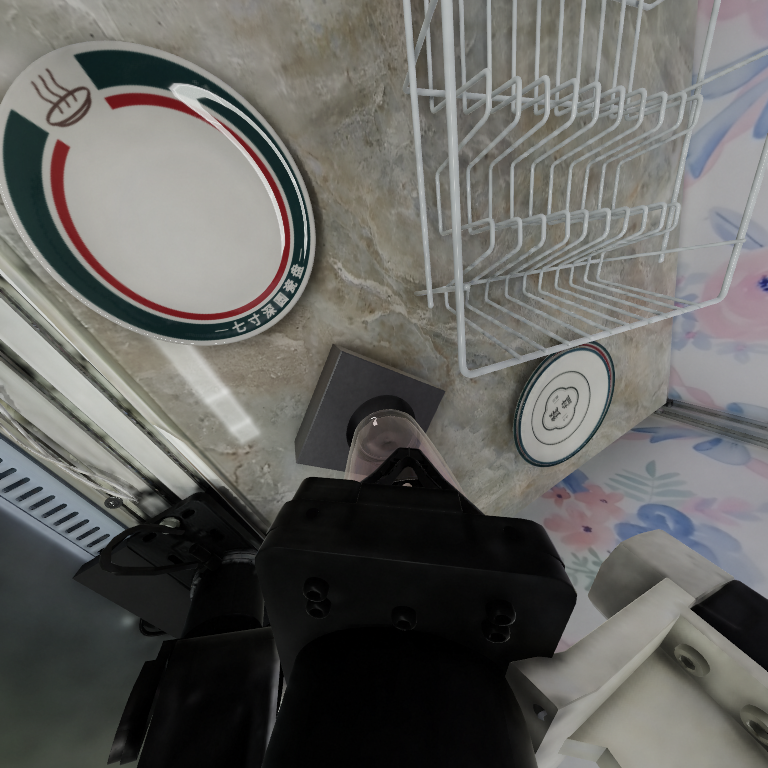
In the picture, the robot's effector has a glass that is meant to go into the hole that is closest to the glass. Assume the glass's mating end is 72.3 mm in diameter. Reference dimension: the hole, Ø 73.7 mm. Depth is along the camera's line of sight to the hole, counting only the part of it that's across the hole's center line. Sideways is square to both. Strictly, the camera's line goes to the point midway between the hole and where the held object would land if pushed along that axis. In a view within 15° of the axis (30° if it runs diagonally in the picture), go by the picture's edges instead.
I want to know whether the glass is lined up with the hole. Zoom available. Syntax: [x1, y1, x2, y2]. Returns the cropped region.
[320, 340, 470, 490]
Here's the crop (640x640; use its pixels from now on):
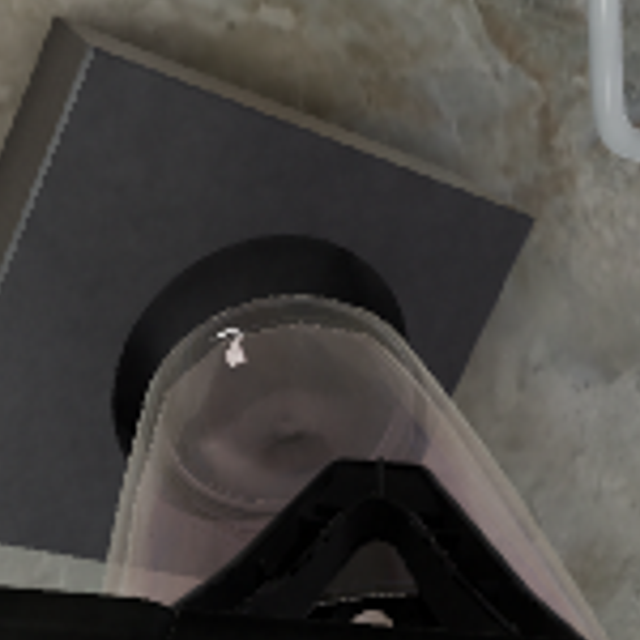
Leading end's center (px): (284, 412)
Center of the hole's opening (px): (267, 383)
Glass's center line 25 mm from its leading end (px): (301, 491)
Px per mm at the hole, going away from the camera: 3.6
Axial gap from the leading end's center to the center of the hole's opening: 19.8 mm
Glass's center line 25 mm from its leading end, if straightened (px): (329, 471)
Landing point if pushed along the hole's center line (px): (255, 373)
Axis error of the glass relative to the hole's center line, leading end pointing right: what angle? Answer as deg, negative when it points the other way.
16
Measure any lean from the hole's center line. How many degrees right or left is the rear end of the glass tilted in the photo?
16° left.
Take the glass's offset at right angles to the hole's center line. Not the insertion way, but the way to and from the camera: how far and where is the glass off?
4.3 mm too close to the camera
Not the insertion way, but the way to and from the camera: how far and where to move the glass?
4.3 mm farther from the camera
